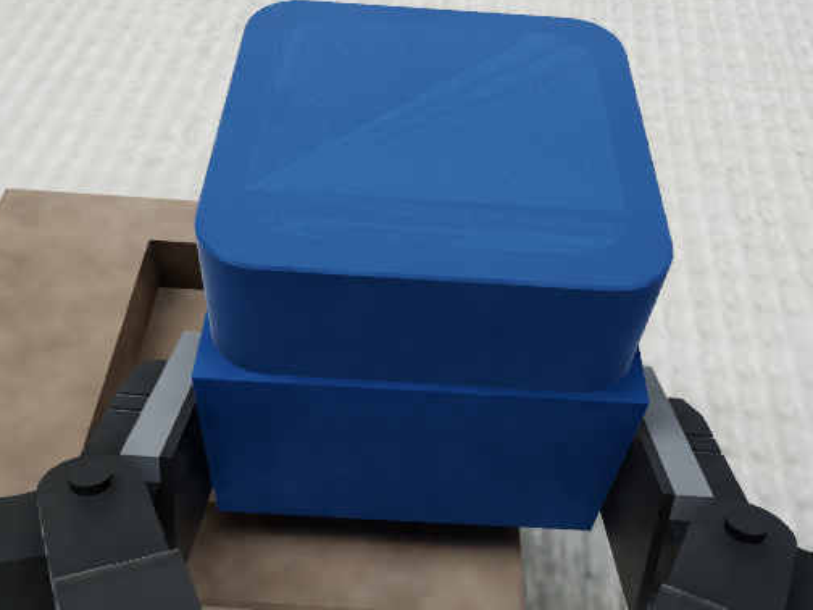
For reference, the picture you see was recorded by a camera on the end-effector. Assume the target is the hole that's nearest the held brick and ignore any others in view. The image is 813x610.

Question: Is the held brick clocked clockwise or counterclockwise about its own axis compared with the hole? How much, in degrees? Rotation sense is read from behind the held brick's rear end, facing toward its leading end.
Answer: 0 degrees
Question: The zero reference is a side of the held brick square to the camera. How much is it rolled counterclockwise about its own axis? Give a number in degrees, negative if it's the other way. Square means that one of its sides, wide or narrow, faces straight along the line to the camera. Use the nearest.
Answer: 4
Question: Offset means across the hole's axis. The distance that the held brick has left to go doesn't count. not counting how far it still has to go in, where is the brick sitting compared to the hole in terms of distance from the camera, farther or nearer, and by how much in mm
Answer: nearer, 8 mm
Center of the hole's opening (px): (273, 361)
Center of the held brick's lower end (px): (410, 370)
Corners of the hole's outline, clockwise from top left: (148, 239), (433, 258), (429, 514), (68, 492)
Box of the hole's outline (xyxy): [68, 239, 433, 514]
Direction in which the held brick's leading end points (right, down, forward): [-0.06, 0.66, 0.75]
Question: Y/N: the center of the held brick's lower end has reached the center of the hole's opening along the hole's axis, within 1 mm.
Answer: No
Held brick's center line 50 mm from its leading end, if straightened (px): (431, 166)
